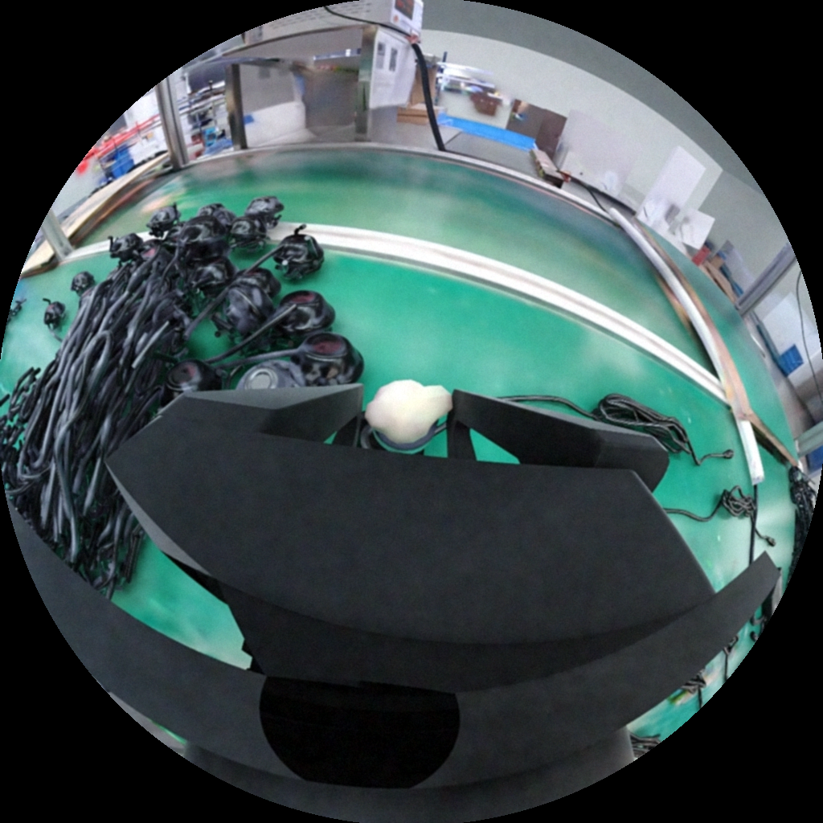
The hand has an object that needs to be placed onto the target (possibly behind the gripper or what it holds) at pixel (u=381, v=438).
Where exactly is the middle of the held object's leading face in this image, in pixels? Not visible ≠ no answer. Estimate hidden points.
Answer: (403, 423)

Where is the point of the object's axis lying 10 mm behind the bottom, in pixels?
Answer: (406, 412)

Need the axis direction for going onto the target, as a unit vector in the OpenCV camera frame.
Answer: [-0.12, 0.43, 0.90]

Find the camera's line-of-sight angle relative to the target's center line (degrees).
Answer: 19.9

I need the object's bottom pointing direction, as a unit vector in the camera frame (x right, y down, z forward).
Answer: [-0.11, 0.41, 0.90]

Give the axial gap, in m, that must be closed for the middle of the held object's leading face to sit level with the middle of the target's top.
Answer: 0.013 m

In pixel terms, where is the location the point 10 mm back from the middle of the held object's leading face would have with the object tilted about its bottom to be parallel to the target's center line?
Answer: (406, 412)

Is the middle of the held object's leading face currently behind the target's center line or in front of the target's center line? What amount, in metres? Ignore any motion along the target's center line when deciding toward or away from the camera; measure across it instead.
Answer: 0.003 m behind

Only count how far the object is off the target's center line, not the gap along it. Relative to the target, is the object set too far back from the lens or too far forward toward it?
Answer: Too far back from the lens, 3 mm.

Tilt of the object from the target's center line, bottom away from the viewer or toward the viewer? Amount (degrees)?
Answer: 1.0 degrees away

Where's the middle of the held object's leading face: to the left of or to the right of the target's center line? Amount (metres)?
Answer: 0.008 m right

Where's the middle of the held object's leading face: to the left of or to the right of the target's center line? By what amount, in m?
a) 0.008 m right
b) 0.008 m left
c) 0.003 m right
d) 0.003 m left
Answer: a
